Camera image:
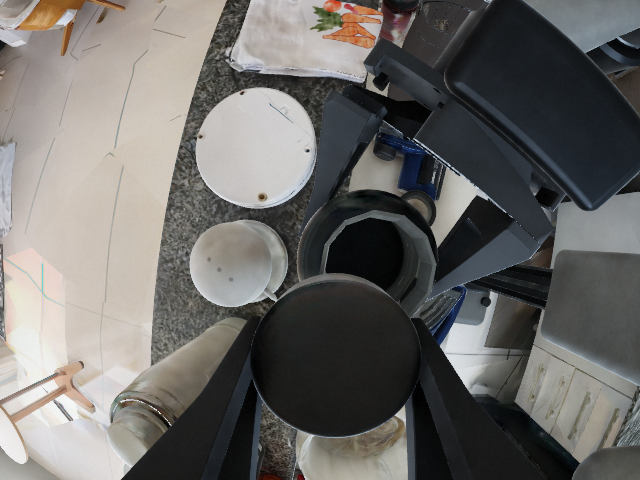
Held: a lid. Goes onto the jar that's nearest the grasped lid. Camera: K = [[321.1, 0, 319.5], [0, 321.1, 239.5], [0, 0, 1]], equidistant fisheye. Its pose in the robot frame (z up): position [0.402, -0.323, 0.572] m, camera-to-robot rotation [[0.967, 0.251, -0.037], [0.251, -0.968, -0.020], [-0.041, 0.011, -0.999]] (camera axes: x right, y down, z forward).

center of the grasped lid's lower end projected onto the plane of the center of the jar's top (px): (335, 335)

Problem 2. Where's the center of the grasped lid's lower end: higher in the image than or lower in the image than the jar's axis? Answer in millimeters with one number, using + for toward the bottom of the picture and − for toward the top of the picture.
23.2

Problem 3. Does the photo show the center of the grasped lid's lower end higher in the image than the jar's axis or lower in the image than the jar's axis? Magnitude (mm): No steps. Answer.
23.2 mm lower
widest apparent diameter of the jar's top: 118 px
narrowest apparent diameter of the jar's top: 114 px

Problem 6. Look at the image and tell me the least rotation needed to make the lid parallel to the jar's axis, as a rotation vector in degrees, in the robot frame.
[1, -1, 0]

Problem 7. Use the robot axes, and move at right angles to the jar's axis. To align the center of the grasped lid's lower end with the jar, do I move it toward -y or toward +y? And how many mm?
26.3 mm +y
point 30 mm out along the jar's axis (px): (396, 282)

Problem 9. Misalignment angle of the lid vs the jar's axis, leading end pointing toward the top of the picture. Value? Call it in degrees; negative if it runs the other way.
-1
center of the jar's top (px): (379, 270)
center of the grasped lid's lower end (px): (335, 344)

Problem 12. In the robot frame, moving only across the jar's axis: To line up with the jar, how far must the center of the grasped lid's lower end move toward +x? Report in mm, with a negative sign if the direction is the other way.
8.7
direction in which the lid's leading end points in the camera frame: [0.02, 0.01, 1.00]
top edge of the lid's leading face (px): (335, 272)
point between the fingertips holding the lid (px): (335, 327)
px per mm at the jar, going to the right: 2.9

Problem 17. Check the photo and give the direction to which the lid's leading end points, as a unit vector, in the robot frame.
[-0.01, -0.02, -1.00]

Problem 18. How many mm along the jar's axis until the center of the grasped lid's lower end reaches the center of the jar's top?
Unclear when looking along the axis: roughly 5 to 17 mm. A side view would settle it.

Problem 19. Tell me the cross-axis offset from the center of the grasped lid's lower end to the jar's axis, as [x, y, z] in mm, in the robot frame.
[8.7, 26.3, 0.0]
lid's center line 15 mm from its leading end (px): (336, 361)
